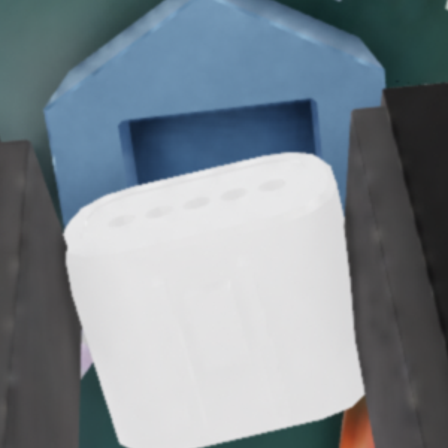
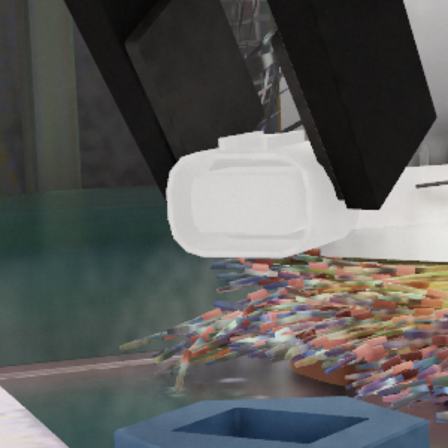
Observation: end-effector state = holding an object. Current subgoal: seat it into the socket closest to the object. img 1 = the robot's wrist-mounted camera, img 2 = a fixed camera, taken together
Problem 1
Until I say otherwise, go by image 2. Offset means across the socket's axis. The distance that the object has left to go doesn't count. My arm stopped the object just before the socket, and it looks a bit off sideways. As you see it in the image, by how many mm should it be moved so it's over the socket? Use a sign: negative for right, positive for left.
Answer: +0.6 mm
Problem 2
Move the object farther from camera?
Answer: No
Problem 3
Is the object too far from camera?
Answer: Yes
